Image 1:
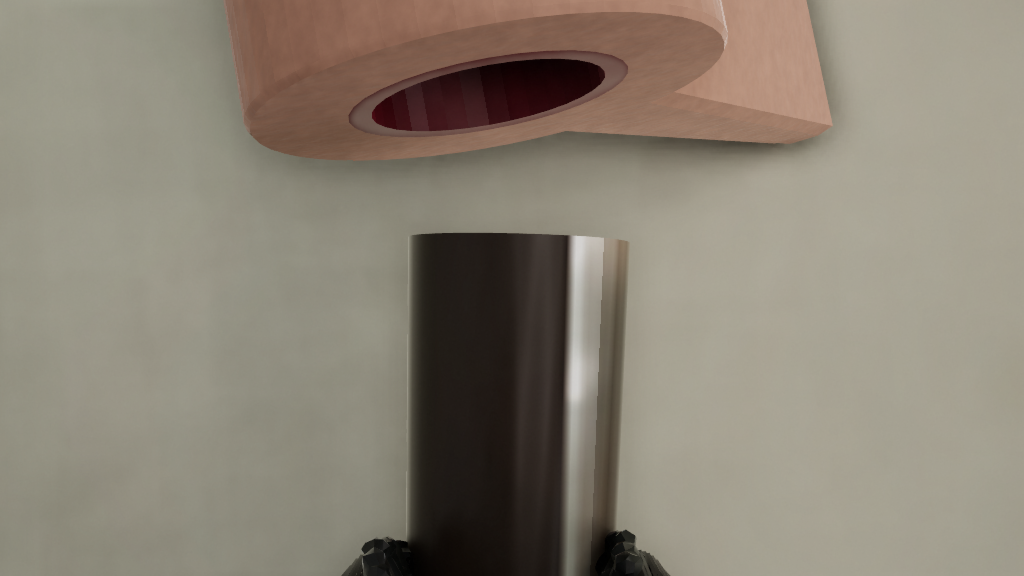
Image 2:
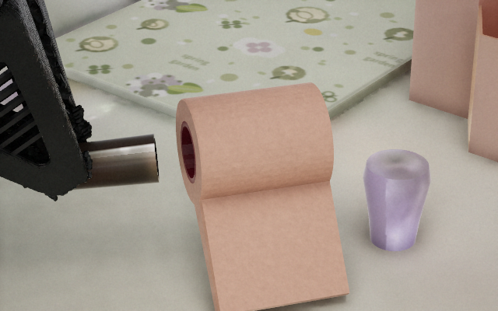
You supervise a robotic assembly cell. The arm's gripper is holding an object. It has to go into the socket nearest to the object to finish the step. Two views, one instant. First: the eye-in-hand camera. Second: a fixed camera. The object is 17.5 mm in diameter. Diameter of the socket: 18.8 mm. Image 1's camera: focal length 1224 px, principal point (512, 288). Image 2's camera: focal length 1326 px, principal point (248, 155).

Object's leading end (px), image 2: (156, 158)
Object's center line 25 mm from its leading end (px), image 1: (510, 556)
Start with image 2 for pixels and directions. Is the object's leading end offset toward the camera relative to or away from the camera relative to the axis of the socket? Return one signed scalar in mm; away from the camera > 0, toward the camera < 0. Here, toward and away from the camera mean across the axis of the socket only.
-0.1
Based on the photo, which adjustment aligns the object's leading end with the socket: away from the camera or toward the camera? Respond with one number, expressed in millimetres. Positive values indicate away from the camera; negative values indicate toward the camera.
0.1
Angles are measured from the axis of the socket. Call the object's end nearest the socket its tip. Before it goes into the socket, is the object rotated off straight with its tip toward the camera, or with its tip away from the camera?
It's rotated with its tip toward the camera.
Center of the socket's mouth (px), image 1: (488, 97)
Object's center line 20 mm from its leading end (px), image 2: (100, 164)
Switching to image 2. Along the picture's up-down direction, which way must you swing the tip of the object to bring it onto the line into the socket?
Upward
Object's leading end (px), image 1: (519, 240)
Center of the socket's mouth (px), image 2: (188, 152)
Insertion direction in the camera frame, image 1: [-0.18, -0.98, 0.09]
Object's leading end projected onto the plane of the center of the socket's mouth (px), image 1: (492, 98)
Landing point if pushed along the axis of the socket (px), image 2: (188, 153)
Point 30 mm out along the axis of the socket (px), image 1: (557, 471)
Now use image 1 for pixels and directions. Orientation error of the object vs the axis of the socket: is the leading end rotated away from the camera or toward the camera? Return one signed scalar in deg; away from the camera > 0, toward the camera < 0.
-4
